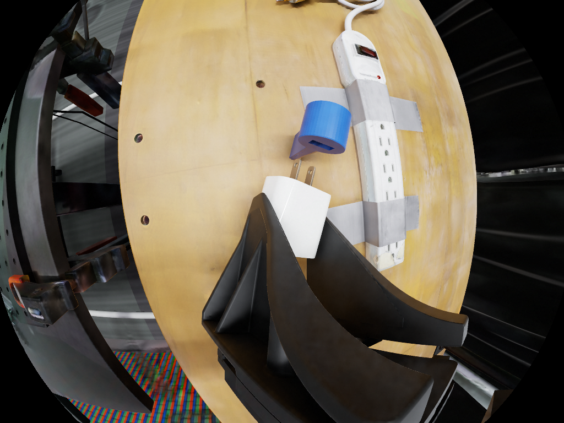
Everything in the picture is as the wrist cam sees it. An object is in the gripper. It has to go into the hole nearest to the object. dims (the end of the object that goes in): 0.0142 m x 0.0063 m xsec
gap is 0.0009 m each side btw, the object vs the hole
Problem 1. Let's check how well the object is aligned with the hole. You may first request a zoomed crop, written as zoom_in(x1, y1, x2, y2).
zoom_in(220, 80, 380, 240)
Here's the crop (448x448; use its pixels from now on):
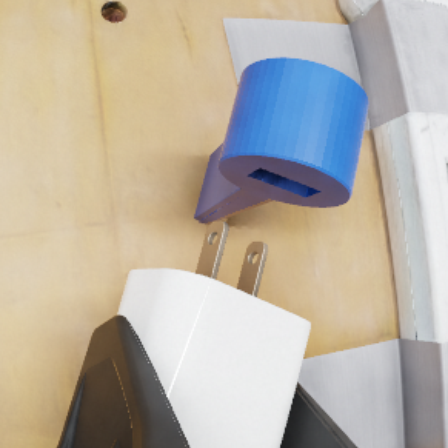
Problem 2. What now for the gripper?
Swing the object's back end 4° away from the camera, pivoting on its leading end. Twist it 21° counterclockwise, as seen from its back end. Move the object 7.2 mm right. Then slide it straight in.
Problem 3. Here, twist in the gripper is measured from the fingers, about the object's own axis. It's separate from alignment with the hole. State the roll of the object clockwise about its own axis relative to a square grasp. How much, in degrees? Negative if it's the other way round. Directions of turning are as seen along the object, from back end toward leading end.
6
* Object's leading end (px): [240, 232]
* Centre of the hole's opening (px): [283, 183]
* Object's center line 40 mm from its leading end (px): [195, 401]
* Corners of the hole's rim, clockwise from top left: [246, 175], [259, 167], [321, 191], [305, 197]
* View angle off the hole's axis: 71°
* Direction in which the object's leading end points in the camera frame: [0.26, -0.97, 0.02]
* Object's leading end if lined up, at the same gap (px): [270, 239]
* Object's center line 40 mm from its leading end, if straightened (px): [197, 401]
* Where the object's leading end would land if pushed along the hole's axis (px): [253, 176]
